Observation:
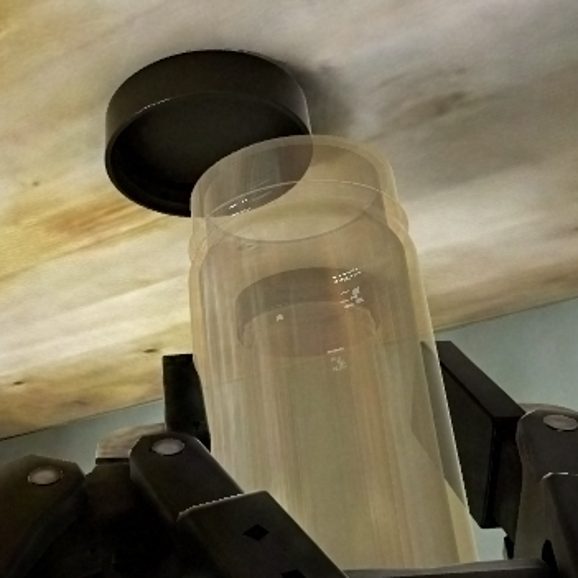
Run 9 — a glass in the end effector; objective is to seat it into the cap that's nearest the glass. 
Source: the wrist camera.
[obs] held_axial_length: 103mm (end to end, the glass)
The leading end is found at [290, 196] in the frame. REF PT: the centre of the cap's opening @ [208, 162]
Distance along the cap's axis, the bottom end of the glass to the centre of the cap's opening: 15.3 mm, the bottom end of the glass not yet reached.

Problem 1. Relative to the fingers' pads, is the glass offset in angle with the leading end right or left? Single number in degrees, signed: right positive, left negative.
1

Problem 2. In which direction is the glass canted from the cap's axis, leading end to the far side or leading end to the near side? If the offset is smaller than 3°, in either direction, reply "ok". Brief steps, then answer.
If it were straight, the glass would be seen about 57° from end-on
It's seen about 58° from end-on
Its tail end leans 58 - 57 = 1° to the far side, so its leading end points to the near side
=> ok

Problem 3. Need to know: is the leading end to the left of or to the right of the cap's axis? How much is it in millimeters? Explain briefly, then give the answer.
Leading end at [290, 196], cap at [208, 162]
Gap along the axis ≈ 15.3 mm
Pushed straight in, it lands at [284, 140]
Its miss has a component of 77.2 px right
Scale that way ≈ 4.3 px/mm
Offset = 77.2 / 4.3 = 18.0 mm
=> 18.0 mm right

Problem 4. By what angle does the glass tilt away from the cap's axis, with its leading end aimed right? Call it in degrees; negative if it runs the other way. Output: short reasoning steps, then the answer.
Leading end at [290, 196]
50 mm back along its center line: [319, 413]
If it were straight, that would be at [316, 413]
The difference has a component of 2.5 px right
At about 5.19 px/mm, that's 2.5 / 5.19 = 0.5 mm
Its tail end leans asin(0.5 / 50) = 1° that way, so its leading end points left
=> -1

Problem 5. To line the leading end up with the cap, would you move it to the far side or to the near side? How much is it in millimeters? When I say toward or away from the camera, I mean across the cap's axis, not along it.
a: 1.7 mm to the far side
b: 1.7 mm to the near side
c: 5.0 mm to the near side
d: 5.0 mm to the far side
d

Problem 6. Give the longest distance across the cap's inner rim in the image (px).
200

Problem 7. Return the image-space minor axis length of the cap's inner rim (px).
119

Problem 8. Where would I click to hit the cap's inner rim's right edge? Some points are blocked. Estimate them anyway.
[308, 151]

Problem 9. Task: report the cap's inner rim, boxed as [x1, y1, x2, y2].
[109, 95, 308, 215]

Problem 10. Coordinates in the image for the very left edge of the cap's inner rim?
[110, 173]

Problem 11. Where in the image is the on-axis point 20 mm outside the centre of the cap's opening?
[213, 235]

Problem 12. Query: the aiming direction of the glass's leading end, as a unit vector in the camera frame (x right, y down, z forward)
[-0.05, -0.91, 0.41]
